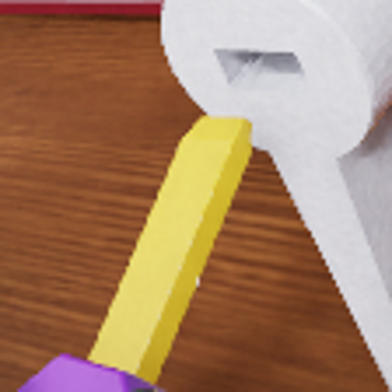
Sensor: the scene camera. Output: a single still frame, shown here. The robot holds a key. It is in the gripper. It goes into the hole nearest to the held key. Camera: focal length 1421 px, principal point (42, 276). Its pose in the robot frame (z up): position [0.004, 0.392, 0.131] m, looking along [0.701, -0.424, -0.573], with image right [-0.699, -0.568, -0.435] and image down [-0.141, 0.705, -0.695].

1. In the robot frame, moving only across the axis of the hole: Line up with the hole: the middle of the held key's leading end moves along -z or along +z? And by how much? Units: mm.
0 mm

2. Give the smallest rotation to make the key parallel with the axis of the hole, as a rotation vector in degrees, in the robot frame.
[23, 0, 3]

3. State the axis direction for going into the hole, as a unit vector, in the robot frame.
[-0.01, -1.00, 0.00]

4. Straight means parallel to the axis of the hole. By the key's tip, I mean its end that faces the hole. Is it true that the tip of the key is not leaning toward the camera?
No

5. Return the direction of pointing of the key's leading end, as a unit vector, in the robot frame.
[-0.06, -0.92, 0.39]

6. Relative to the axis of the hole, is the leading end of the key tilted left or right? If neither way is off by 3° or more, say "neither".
Left
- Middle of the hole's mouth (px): (262, 71)
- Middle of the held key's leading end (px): (227, 118)
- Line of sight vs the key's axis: 73.8°
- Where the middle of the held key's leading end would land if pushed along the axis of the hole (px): (262, 74)
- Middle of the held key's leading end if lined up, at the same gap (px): (227, 115)
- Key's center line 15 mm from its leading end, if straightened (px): (145, 223)
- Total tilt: 22.9°
